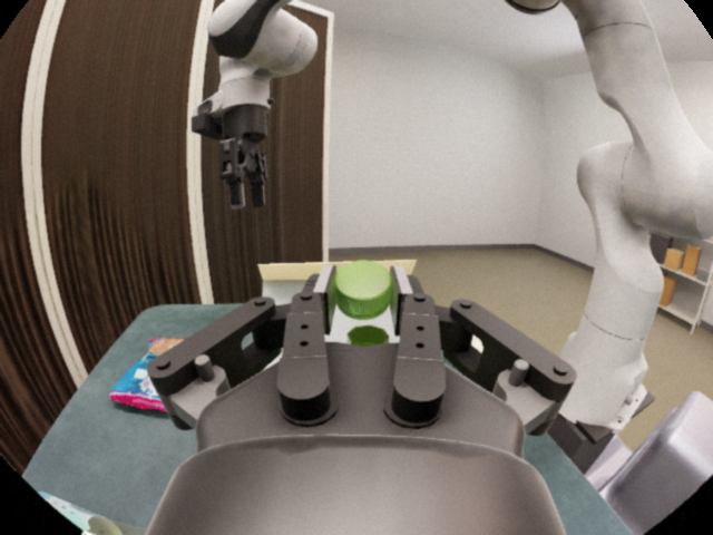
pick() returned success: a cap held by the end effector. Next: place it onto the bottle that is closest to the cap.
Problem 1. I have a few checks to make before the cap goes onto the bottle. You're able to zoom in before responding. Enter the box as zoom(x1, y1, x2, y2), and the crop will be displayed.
zoom(320, 260, 440, 380)
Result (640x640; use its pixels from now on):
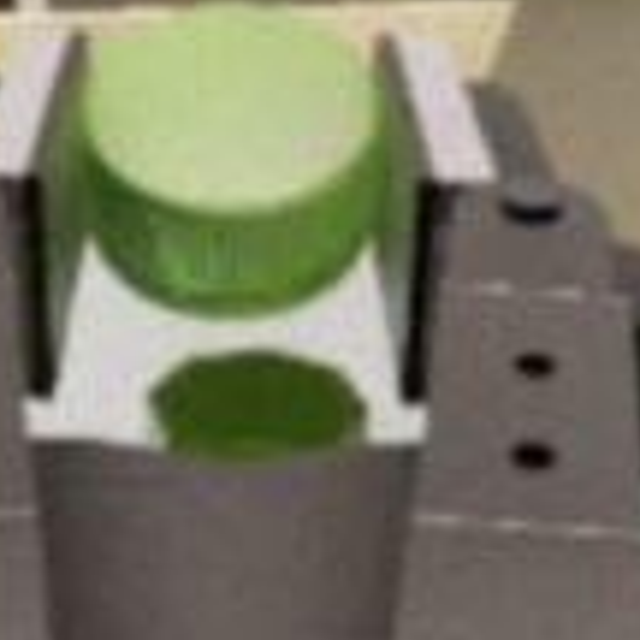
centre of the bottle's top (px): (257, 401)
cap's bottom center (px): (230, 205)
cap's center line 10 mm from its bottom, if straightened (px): (233, 115)
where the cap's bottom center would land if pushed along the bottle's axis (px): (223, 400)
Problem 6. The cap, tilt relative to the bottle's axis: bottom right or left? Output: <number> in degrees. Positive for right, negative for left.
1
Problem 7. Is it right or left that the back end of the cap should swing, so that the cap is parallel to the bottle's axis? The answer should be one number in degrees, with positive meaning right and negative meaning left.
1
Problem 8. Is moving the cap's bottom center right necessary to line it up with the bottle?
yes
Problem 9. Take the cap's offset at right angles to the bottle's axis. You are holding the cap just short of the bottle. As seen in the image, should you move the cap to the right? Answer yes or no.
Yes
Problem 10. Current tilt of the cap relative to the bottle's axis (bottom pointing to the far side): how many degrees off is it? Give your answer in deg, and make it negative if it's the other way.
25
